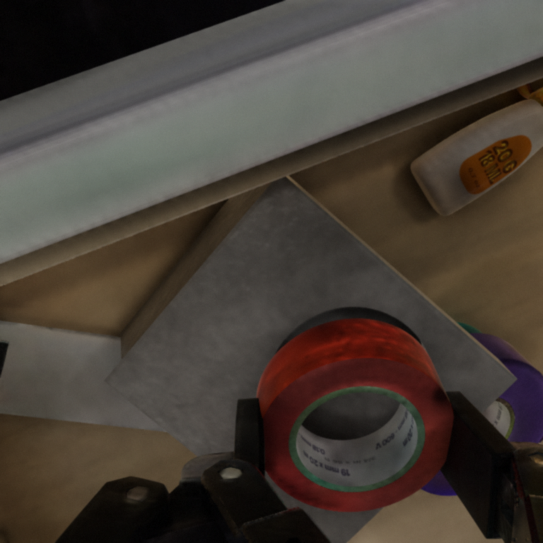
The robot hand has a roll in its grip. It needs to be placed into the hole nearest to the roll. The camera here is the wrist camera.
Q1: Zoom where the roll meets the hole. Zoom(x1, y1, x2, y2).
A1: zoom(150, 220, 470, 540)
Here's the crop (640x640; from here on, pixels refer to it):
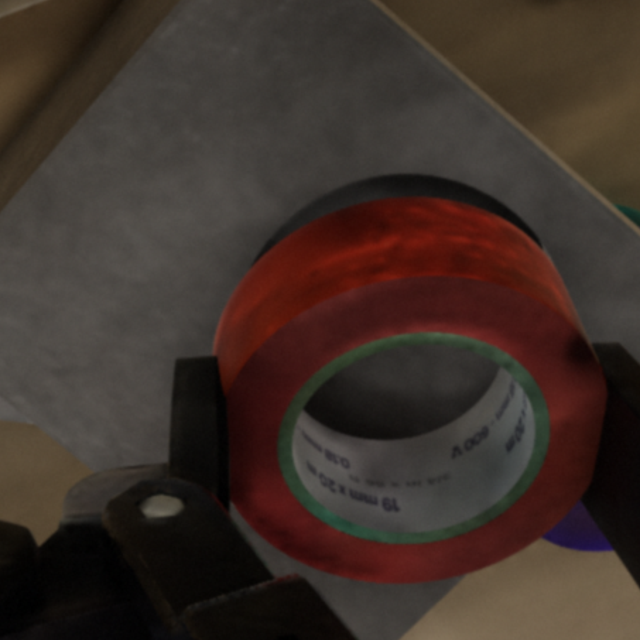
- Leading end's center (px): (392, 352)
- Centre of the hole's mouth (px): (400, 331)
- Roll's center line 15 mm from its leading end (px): (411, 419)
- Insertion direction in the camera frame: [0.06, -0.20, 0.98]
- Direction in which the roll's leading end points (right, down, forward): [-0.04, -0.40, 0.91]
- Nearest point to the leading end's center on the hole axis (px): (409, 379)
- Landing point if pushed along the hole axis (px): (385, 306)
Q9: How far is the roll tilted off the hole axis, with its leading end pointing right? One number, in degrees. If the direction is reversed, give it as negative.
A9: -4
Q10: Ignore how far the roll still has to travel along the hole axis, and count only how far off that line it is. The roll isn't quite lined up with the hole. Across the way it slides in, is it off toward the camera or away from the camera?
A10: toward
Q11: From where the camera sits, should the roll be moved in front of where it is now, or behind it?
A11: behind
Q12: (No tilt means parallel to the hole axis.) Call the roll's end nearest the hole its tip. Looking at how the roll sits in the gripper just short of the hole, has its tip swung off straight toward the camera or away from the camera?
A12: Its tip has swung 13° toward the camera.
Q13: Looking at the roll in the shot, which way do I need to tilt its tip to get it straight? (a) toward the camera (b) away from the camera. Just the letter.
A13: b
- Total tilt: 14°
